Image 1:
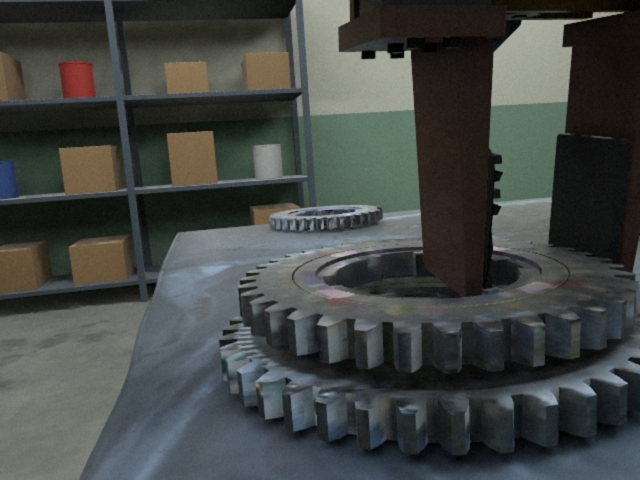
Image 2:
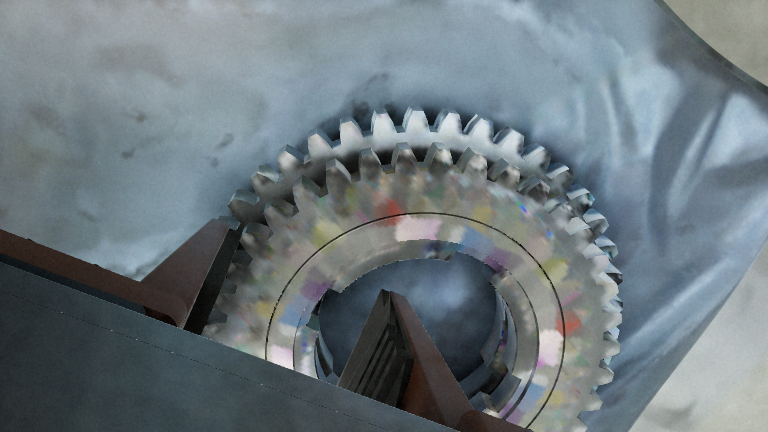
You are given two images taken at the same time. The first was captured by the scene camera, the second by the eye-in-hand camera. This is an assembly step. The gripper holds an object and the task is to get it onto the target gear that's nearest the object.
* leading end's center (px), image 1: x=425, y=302
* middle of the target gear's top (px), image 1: x=425, y=313
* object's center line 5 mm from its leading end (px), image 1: x=424, y=284
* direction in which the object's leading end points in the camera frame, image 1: [0.06, 0.98, 0.17]
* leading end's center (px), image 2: x=412, y=335
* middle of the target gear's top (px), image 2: x=412, y=328
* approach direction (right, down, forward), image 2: [-0.08, -0.33, 0.94]
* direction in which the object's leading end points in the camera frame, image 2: [-0.09, -0.31, 0.95]
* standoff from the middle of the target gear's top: 2.9 mm
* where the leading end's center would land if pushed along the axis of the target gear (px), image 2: x=411, y=329
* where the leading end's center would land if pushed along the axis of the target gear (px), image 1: x=425, y=313
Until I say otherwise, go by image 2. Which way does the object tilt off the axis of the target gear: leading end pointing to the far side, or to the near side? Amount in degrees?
1° to the far side
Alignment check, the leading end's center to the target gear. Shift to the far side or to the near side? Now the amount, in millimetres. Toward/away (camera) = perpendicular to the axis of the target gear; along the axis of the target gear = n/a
0.2 mm to the near side
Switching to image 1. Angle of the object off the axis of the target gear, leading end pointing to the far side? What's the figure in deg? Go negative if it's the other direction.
1
